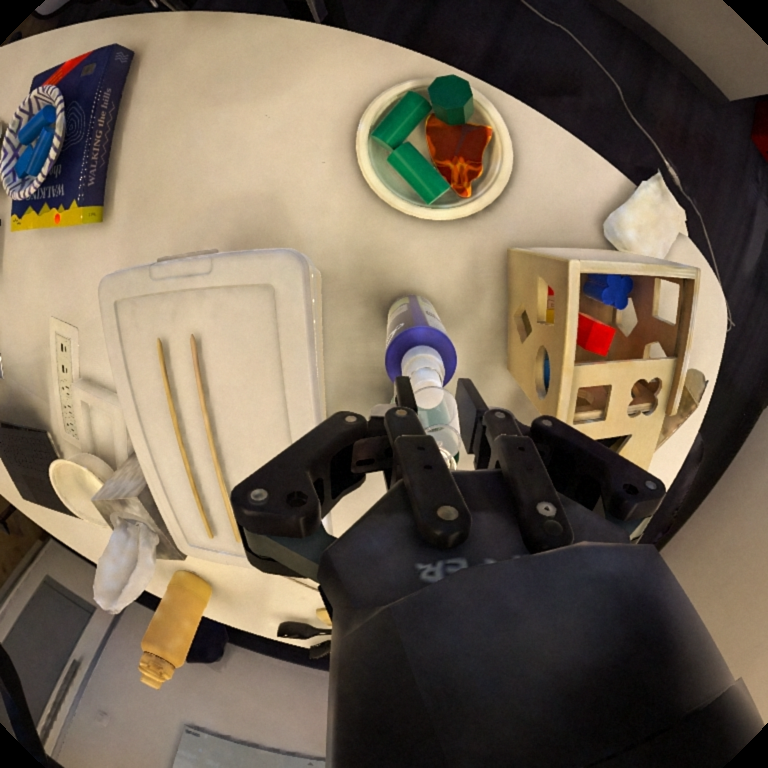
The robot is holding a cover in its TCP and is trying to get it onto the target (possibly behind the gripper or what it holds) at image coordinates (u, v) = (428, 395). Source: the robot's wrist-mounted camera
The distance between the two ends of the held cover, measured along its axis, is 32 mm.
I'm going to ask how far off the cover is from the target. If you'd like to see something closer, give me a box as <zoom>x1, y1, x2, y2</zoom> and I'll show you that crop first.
<zoom>360, 350, 490, 480</zoom>
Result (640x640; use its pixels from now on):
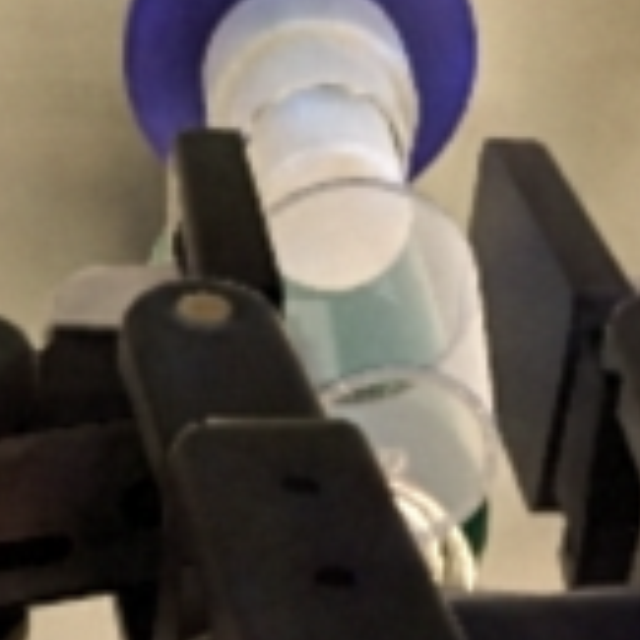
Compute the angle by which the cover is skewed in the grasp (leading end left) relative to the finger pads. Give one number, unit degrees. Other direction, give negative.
-1.9
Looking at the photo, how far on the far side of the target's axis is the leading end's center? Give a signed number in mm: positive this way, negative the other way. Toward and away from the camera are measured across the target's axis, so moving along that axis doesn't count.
-3
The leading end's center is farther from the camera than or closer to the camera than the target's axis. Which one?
closer
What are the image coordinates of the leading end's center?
(349, 293)
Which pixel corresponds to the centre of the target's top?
(334, 223)
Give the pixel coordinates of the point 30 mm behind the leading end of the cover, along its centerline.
(389, 454)
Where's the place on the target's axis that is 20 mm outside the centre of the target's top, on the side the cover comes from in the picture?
(351, 309)
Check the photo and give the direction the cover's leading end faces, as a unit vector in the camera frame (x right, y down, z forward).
[0.01, -0.40, 0.92]
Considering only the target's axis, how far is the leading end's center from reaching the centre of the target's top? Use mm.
22 mm
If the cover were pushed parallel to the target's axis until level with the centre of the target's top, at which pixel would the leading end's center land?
(331, 200)
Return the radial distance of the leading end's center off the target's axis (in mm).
3 mm
